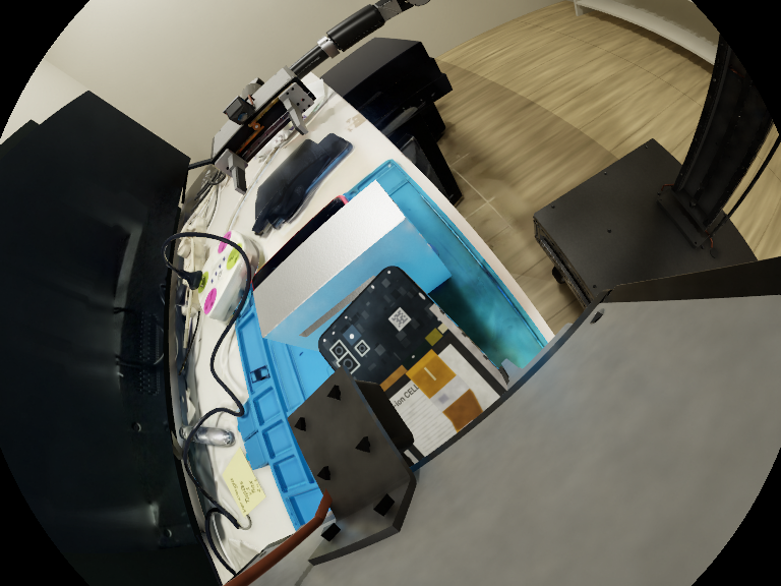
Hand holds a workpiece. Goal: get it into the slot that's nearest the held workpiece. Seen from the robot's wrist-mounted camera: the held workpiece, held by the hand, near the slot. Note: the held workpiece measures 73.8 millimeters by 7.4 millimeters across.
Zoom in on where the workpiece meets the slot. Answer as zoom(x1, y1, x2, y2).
zoom(180, 40, 640, 500)
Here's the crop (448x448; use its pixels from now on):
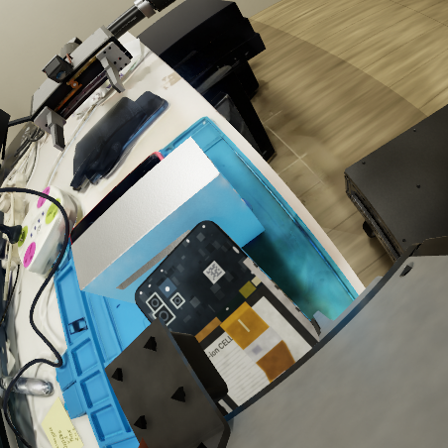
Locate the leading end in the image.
(168, 257)
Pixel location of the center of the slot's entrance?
(153, 262)
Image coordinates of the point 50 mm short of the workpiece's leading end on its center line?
(220, 317)
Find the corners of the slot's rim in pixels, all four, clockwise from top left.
(115, 288), (188, 229), (194, 233), (123, 290)
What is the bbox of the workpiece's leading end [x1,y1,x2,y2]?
[133, 219, 205, 292]
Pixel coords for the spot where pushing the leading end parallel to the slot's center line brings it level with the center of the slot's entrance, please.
(158, 237)
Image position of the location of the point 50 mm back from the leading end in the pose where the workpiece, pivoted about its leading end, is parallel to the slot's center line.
(200, 326)
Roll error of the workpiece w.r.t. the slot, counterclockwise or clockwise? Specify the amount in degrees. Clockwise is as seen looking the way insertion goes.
clockwise, 0.1 degrees
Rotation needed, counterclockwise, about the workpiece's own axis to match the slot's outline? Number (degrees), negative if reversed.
0.1
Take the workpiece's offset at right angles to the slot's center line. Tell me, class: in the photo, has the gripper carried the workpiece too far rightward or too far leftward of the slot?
It has carried it too far rightward.
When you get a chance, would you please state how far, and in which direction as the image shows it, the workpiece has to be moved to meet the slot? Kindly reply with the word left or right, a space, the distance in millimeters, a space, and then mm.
left 10.8 mm
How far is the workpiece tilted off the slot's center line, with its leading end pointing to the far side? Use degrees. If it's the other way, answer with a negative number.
-9.7
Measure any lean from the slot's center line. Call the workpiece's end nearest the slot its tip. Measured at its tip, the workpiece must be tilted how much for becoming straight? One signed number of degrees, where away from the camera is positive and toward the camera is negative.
+9.7°
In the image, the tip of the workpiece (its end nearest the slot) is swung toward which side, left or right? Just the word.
left
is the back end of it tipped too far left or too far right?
right
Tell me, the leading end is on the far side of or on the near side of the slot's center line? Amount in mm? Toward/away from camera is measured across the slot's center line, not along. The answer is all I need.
near side, 25.1 mm
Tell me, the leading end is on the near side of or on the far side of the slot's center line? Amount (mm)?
near side, 25.1 mm
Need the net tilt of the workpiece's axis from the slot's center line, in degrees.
17.9 degrees
